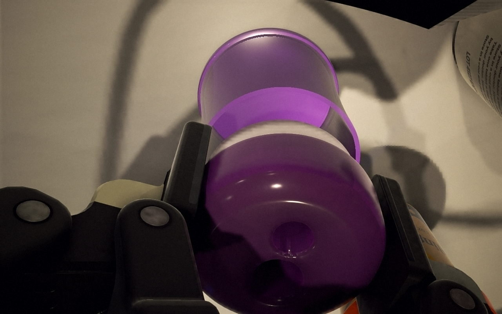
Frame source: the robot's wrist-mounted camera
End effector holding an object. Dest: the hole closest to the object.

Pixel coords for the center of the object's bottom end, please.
(279, 187)

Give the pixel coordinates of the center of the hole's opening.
(278, 162)

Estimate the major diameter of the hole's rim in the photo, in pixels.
155 px

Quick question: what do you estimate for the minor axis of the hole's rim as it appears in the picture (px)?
131 px

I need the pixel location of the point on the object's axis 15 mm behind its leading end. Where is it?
(281, 224)

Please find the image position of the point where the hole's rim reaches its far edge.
(287, 223)

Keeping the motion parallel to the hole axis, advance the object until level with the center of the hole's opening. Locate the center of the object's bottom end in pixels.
(277, 174)

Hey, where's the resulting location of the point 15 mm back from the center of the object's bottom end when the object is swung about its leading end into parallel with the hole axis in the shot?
(285, 224)

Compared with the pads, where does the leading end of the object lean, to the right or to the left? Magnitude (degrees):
Left, 0.2°

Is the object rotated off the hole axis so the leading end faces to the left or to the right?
Right

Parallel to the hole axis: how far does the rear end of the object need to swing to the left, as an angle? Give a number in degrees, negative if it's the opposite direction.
-3.4

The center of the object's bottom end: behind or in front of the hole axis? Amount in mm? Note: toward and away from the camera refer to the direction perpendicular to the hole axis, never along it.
Behind, 4 mm

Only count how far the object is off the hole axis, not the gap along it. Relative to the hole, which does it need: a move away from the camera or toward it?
toward
